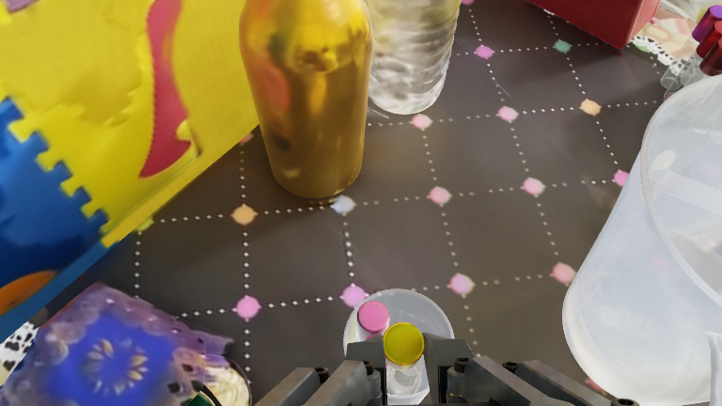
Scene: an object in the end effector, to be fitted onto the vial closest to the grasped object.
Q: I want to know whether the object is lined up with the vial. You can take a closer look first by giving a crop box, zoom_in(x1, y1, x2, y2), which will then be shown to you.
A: zoom_in(350, 296, 460, 406)
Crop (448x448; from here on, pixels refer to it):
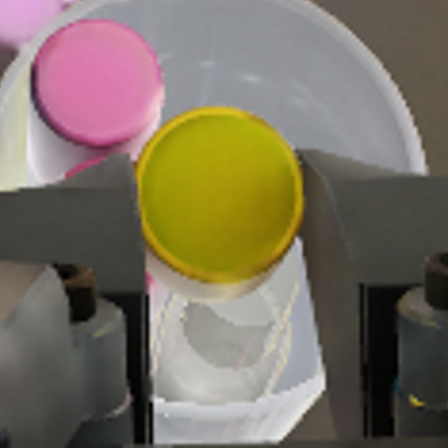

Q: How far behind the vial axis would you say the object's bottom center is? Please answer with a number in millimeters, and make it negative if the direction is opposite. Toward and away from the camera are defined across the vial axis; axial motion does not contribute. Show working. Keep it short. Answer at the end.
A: Bottom at (210, 220), vial at (247, 272)
Gap along the axis ≈ 33.9 mm
Pushed straight on, it lands at (187, 305)
Its miss has a component of 51.4 px toward the viewer
Scale that way ≈ 8.42 px/mm
Offset = 51.4 / 8.42 = 6.1 mm
Answer: -6.1

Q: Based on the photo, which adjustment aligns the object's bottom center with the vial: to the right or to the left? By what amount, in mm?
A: 5.6 mm right

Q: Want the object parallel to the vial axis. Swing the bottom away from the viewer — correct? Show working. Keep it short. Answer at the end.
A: Bottom at (210, 220)
20 mm back along its center line: (217, 196)
If it were straight, that would be at (227, 159)
The difference has a component of 36.9 px toward the viewer
At about 10.01 px/mm, that's 36.9 / 10.01 = 3.7 mm
Its tail end leans asin(3.7 / 20) = 11° that way, so its bottom points away from the viewer
Answer: No

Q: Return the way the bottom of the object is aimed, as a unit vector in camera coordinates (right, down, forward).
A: [0.03, 0.36, 0.93]

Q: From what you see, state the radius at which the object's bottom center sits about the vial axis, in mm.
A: 8.3
